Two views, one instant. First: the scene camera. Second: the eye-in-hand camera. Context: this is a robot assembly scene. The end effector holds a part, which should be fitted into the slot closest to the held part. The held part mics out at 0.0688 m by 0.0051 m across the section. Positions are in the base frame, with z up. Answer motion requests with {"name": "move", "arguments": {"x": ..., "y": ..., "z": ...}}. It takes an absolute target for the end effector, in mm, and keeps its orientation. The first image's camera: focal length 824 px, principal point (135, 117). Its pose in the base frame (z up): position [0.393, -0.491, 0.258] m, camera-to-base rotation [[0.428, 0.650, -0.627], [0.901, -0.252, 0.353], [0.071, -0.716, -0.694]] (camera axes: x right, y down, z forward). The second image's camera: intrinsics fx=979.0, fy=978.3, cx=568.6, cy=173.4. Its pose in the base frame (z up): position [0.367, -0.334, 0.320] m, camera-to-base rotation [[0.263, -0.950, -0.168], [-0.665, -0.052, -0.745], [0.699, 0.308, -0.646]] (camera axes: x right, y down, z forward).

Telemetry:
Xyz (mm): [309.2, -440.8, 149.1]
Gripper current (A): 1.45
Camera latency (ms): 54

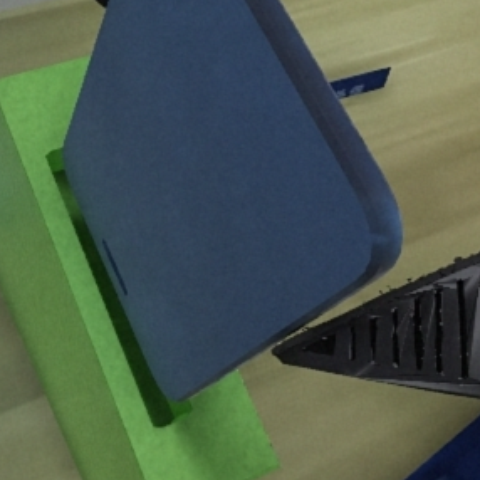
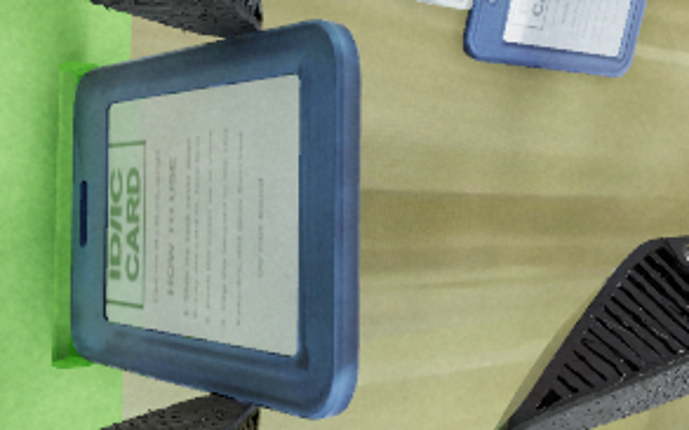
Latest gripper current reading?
1.45 A
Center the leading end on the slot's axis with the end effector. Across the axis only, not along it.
{"name": "move", "arguments": {"x": 309.3, "y": -441.0, "z": 149.1}}
